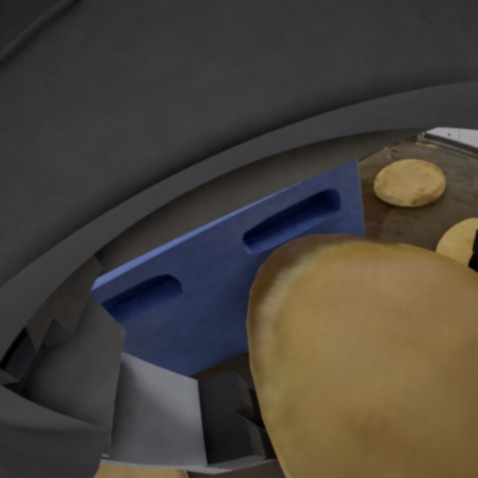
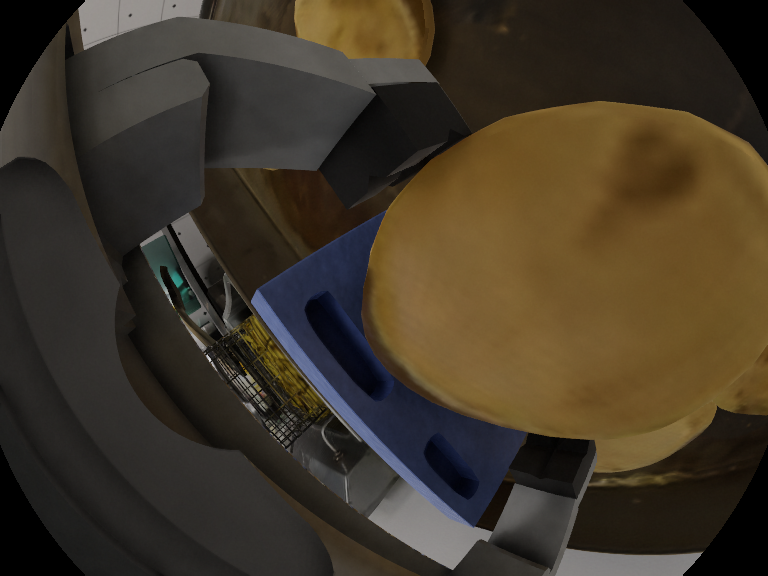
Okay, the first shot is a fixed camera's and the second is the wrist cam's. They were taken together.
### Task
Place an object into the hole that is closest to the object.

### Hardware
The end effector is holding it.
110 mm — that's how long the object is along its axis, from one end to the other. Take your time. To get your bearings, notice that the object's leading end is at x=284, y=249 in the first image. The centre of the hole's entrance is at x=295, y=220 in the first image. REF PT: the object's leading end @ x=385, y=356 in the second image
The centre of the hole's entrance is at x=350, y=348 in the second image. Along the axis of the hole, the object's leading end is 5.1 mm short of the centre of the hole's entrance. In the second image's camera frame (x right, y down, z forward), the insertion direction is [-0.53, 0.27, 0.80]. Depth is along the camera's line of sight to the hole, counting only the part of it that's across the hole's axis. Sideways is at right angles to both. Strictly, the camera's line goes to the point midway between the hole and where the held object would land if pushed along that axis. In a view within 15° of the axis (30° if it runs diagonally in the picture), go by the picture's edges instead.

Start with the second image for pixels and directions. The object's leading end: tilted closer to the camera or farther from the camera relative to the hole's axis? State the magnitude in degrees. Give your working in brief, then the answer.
If it were straight, the object would be seen about 33° from end-on
It's seen about 28° from end-on
Its back end leans 33 - 28 = 5° closer to the camera, so its leading end points farther from the camera
Answer: Farther, 5 degrees
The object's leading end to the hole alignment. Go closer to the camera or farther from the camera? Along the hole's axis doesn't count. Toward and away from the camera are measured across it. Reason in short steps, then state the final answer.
The second image: leading end at x=385, y=356, hole at x=350, y=348
The first image: leading end at x=284, y=249, hole at x=295, y=220
Let g be the gap along the axis, d the offset away from the second image's camera, and s the offset downward in the second image
s ≈ 4.8 mm
In the second image it looks 11.2 mm out along the axis: 0.44 g + 0.9 d - 0.05 s = 11.2
In the first image it looks 4.1 mm out along the axis: 0.63 g + 0.4 d - 0.66 s = 4.1
Solving: g = 5.0 mm, d = 10.3 mm
Answer: Closer
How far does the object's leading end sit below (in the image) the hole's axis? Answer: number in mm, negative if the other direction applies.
4.8
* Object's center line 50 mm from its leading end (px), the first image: x=377, y=339
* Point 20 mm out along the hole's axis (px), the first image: x=324, y=245
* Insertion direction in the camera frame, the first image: [-0.29, -0.47, 0.83]
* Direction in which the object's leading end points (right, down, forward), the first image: [-0.32, -0.40, 0.86]
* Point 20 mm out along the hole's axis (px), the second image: x=380, y=342
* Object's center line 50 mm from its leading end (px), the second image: x=494, y=337
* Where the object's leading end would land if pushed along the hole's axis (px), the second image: x=377, y=357
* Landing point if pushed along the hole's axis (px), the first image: x=278, y=243
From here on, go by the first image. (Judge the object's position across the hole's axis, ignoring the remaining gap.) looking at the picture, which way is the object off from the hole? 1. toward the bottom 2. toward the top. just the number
1
